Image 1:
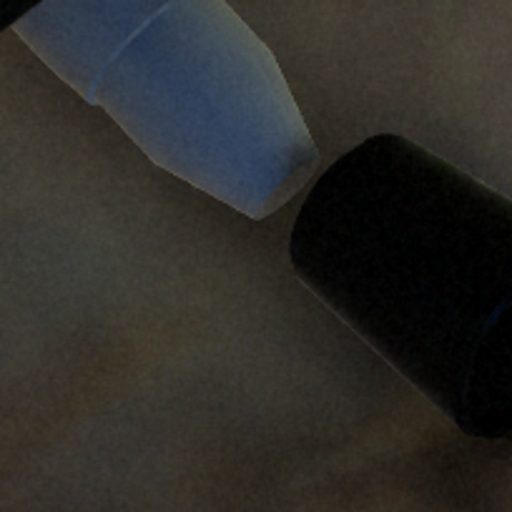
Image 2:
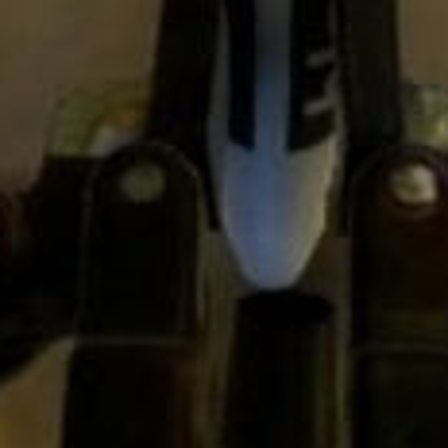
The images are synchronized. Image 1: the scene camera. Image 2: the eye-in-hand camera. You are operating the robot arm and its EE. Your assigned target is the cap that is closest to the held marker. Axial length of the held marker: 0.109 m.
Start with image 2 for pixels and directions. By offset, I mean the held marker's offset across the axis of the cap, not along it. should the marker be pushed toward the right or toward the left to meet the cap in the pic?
toward the right
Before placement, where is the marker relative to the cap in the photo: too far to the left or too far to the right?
It's too far to the left.
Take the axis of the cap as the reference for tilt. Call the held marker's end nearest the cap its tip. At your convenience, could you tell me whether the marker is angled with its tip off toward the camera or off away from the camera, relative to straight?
Away
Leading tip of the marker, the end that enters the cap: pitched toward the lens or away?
Away
